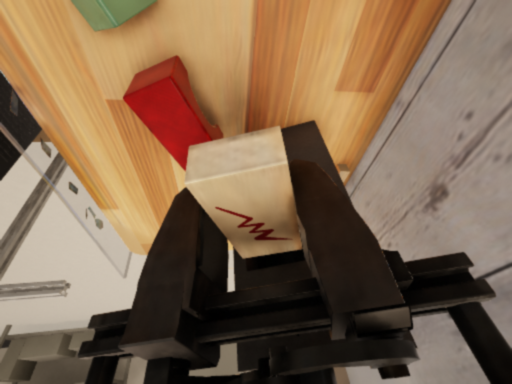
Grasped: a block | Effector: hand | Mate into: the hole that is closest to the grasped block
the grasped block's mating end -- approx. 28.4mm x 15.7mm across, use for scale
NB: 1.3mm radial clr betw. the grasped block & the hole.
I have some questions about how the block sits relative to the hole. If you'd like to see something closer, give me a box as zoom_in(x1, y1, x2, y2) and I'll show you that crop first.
zoom_in(160, 120, 360, 320)
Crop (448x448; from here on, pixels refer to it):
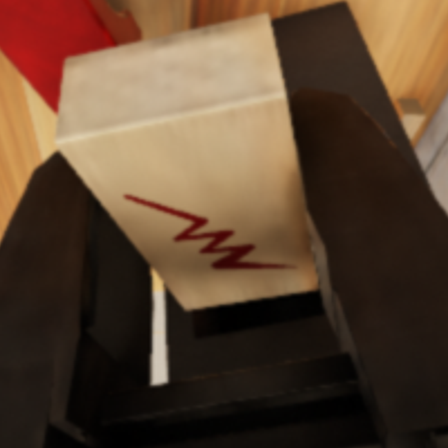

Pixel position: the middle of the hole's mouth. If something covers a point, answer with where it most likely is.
(255, 288)

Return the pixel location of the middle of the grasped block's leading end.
(247, 267)

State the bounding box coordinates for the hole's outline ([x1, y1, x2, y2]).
[188, 240, 331, 339]

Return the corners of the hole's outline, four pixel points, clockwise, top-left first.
(188, 266), (313, 240), (331, 313), (194, 339)

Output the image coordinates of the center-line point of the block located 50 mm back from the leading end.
(189, 126)

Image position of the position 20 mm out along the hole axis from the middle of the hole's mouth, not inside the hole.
(238, 247)

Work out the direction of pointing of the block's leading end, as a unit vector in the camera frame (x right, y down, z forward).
[0.21, 0.56, 0.80]

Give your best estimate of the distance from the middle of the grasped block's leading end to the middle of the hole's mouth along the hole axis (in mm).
10.5 mm

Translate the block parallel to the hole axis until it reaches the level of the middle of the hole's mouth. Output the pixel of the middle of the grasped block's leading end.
(256, 288)

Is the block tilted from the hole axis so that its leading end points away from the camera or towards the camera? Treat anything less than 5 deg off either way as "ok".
ok

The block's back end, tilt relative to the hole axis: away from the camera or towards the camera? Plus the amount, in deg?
towards, 3.7 deg

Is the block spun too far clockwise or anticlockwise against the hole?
clockwise

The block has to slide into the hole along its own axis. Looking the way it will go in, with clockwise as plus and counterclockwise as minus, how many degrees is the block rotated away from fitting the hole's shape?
+1.9°

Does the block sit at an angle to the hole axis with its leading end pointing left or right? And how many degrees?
left, 0.3 deg
